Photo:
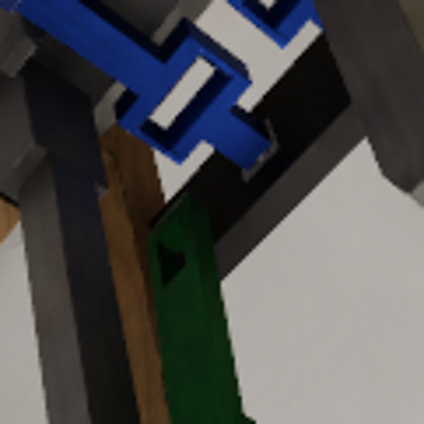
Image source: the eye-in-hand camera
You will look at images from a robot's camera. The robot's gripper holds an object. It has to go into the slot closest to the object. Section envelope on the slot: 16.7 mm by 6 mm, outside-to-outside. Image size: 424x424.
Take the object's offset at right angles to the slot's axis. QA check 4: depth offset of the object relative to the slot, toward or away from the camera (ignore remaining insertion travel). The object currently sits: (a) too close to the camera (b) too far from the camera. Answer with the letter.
b
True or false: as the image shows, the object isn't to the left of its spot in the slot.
False
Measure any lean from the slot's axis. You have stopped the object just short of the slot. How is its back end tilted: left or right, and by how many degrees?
Left, 3°
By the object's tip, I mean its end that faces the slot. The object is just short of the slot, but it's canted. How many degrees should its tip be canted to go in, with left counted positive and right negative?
+3°
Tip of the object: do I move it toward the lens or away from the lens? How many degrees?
Toward the lens, 3°
